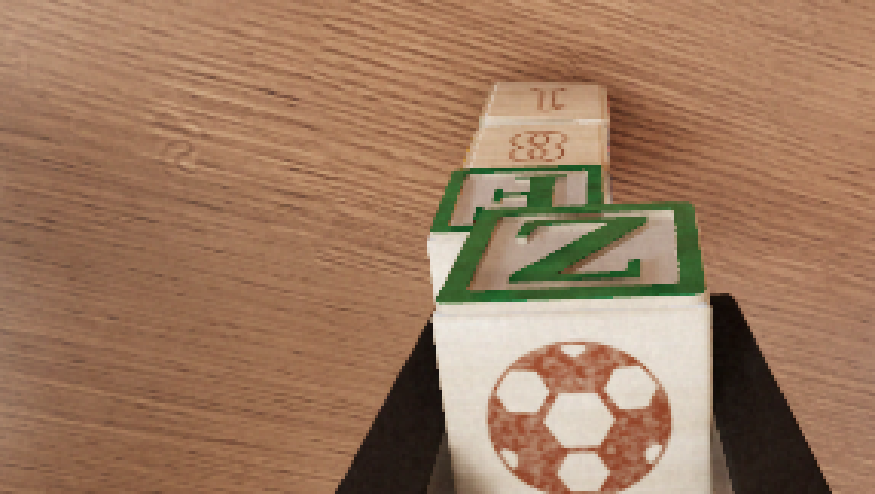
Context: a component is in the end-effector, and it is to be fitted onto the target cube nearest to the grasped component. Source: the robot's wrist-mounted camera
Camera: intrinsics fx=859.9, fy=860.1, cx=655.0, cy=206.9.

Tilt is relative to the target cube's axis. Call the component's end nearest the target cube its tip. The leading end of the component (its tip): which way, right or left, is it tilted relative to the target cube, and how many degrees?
Right, 4°

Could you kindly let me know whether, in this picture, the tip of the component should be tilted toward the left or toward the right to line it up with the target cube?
The tip should be tilted toward the left.

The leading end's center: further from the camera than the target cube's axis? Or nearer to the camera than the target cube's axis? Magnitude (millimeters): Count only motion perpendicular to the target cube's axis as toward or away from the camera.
15.0 mm nearer

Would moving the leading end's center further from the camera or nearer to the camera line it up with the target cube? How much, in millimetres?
15.0 mm further

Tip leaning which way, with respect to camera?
Away from the camera.

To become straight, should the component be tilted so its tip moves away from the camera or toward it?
It should be tilted so its tip moves toward the camera.

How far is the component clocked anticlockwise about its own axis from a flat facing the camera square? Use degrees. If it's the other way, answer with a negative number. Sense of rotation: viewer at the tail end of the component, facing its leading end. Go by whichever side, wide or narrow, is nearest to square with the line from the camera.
10

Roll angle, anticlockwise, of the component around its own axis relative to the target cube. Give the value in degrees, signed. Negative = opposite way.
1

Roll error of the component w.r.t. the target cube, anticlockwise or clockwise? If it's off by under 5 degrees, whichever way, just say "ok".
ok

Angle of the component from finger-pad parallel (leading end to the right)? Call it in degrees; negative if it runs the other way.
0

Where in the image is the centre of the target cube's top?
(522, 309)

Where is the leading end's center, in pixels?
(594, 302)

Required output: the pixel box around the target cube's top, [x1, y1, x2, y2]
[424, 227, 612, 386]

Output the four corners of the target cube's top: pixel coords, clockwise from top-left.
(424, 234), (607, 227), (612, 376), (444, 386)

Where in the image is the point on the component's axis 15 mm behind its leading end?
(587, 355)

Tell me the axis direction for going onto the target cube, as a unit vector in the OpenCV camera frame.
[-0.08, -0.41, 0.91]

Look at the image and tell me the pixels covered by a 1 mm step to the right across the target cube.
5.9

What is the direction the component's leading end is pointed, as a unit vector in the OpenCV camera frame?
[-0.01, -0.34, 0.94]

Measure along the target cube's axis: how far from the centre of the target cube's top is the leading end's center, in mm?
22.0 mm

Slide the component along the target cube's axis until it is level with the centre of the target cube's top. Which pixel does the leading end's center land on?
(592, 233)

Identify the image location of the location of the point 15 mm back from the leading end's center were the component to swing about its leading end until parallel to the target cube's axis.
(596, 363)

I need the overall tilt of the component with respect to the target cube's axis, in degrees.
6
